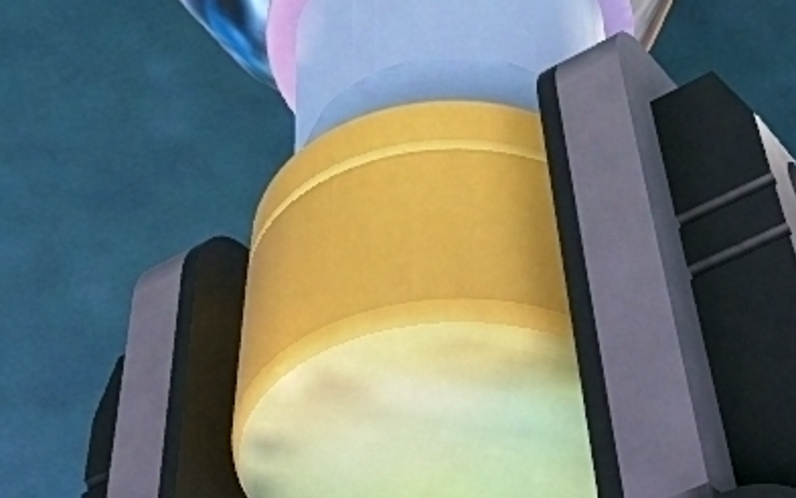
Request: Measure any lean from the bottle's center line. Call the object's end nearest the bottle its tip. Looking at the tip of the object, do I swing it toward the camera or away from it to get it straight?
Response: Away

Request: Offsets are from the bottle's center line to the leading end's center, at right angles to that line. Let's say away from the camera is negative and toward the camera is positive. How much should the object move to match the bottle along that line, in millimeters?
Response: +2.1 mm
